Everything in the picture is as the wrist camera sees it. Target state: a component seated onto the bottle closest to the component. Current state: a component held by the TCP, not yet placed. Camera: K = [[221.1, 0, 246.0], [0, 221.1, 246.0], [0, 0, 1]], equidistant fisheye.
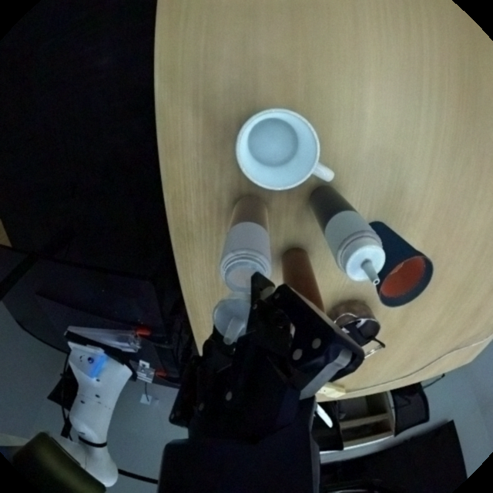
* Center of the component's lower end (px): (241, 315)
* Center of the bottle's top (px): (244, 281)
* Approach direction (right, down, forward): [0.05, -0.54, 0.84]
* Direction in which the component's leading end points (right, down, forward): [0.25, -0.24, 0.94]
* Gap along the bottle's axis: 35 mm
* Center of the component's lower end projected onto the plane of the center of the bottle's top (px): (244, 284)
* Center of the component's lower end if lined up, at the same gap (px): (241, 311)
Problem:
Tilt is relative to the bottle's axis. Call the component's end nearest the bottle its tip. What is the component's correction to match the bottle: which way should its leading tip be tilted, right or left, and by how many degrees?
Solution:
Left, 12.9 degrees
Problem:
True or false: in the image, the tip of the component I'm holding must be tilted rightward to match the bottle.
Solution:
False
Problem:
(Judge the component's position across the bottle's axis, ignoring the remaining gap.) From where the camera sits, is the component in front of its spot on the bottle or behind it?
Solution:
behind
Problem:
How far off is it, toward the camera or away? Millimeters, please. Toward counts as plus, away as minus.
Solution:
-4 mm
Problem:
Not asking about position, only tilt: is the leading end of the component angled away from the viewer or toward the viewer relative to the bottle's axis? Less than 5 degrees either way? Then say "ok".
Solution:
Away
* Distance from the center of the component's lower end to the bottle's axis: 4 mm
